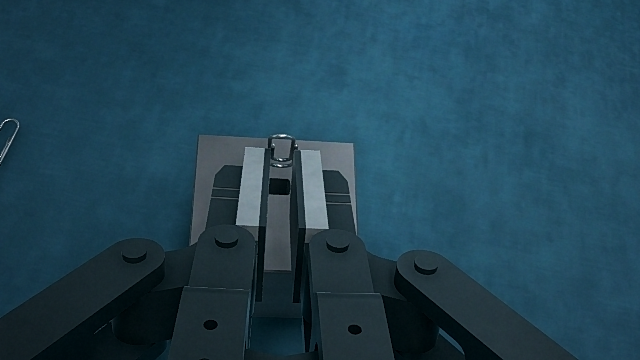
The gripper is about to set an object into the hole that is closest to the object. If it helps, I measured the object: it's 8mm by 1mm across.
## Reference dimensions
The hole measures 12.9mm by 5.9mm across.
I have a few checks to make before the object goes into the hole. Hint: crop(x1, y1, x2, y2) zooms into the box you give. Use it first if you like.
crop(140, 70, 360, 290)
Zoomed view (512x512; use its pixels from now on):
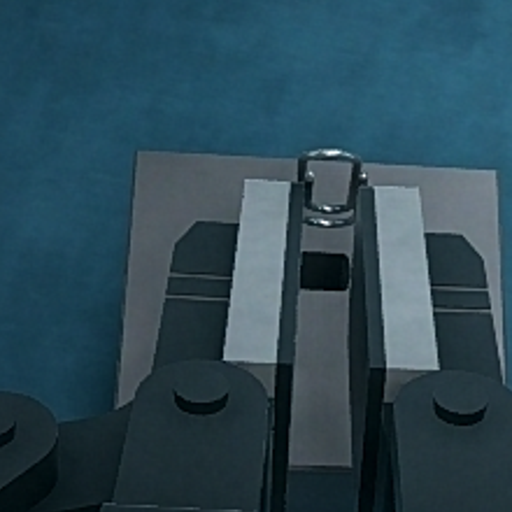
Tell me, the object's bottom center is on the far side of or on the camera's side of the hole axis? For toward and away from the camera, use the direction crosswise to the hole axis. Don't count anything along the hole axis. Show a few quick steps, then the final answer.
Bottom at (326, 224), hole at (302, 270)
Gap along the axis ≈ 21.8 mm
Pushed straight in, it lands at (313, 306)
Its miss has a component of 34.1 px towards the camera
Scale that way ≈ 6.55 px/mm
Offset = 34.1 / 6.55 = 5.2 mm
Answer: Camera's side
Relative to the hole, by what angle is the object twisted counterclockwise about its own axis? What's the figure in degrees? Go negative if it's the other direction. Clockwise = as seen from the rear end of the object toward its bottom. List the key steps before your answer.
Across its bottom, its midline runs from (301, 223) to (351, 226)
Matched to the hole, that would run from (301, 223) to (351, 225)
So it's rolled about 1° clockwise
Answer: -1
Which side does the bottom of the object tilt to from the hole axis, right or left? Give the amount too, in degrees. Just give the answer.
Right, 1°
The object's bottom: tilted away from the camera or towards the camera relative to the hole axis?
Away
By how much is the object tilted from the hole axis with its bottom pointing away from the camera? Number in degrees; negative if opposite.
15
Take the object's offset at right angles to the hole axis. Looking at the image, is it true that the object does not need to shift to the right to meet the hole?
Yes
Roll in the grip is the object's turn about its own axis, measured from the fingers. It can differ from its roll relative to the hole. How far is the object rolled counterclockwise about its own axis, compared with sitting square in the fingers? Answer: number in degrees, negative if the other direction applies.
0
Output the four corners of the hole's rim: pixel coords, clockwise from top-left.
(255, 248), (350, 253), (350, 292), (254, 287)
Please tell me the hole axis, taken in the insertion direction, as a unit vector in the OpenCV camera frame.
[-0.13, 0.48, 0.87]
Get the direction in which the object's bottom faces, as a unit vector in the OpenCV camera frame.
[-0.08, 0.25, 0.96]
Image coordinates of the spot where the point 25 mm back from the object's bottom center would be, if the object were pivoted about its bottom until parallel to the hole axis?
(344, 111)
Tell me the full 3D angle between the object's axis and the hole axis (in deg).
15°
